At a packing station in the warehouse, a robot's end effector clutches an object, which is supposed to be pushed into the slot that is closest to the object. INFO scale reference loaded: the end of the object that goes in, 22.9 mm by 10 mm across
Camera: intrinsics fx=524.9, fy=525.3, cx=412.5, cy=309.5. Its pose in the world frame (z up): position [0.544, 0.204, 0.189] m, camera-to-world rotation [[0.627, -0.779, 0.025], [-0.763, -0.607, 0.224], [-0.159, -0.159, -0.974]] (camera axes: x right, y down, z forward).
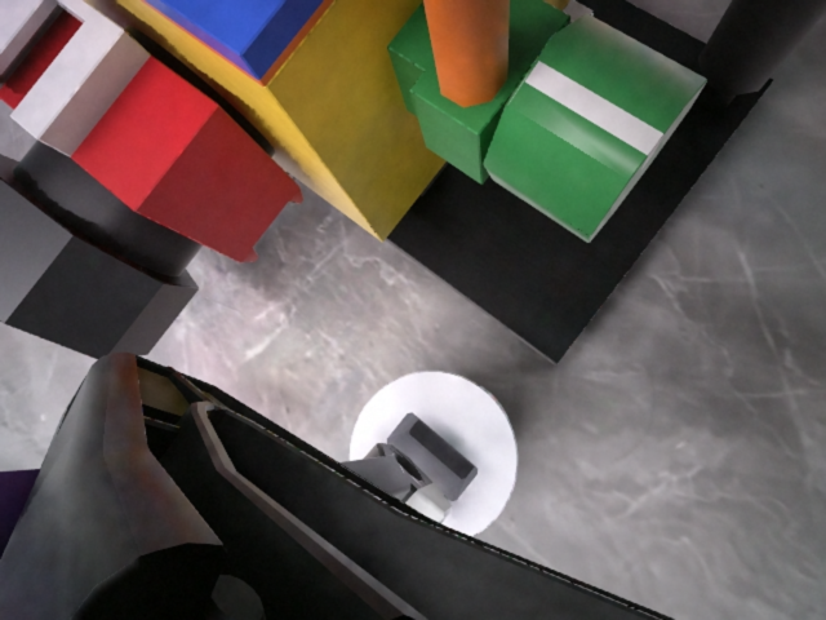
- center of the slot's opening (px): (431, 456)
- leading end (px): (410, 486)
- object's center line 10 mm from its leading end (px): (399, 490)
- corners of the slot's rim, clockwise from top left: (409, 410), (480, 470), (454, 503), (384, 442)
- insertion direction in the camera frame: [0.16, 0.16, 0.97]
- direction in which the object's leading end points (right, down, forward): [0.24, 0.22, 0.95]
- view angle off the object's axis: 15°
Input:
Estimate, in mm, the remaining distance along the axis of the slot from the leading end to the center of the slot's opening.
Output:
Unclear from nearly end-on: about 0 to 10 mm. A side view would help.
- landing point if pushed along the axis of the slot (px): (412, 483)
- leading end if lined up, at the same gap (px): (429, 457)
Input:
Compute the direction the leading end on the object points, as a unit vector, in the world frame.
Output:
[0.00, -0.10, -0.99]
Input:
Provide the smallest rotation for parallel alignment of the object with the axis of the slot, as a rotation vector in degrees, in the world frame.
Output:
[6, 0, 0]
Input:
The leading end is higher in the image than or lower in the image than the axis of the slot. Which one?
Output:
lower
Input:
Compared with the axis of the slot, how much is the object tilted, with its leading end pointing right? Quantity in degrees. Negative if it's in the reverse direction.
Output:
+5
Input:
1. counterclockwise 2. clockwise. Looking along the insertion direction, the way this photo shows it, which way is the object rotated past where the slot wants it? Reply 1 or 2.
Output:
2
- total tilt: 6°
